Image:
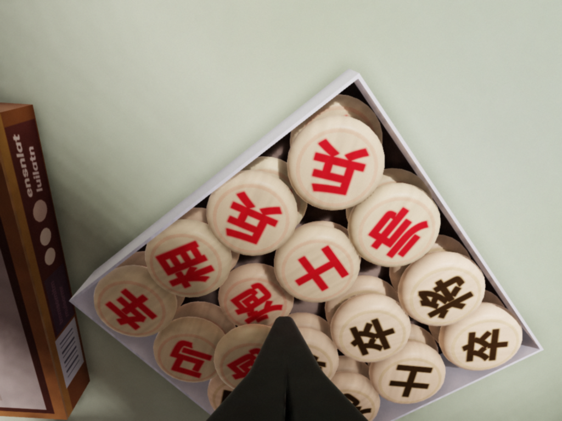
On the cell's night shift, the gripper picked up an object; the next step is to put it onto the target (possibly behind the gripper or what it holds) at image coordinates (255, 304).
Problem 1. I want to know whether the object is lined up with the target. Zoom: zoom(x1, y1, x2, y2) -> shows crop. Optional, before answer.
zoom(140, 230, 330, 420)
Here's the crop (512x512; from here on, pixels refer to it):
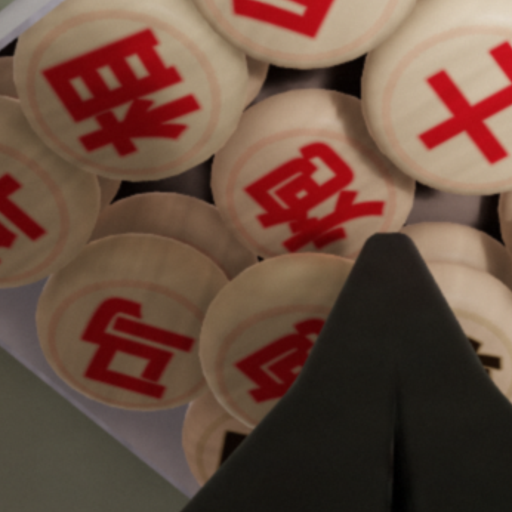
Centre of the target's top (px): (311, 200)
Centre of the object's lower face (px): (313, 323)
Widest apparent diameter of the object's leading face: 201 px
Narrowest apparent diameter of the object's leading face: 149 px
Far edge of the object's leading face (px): (304, 395)
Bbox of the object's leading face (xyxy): [212, 245, 413, 395]
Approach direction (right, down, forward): [0.02, -0.41, 0.91]
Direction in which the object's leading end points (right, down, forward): [0.02, -0.42, 0.91]
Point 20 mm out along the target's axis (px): (296, 317)
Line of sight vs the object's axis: 46°
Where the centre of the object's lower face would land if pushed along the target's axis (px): (318, 274)
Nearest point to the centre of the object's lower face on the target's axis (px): (305, 247)
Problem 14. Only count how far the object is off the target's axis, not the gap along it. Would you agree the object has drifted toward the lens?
No
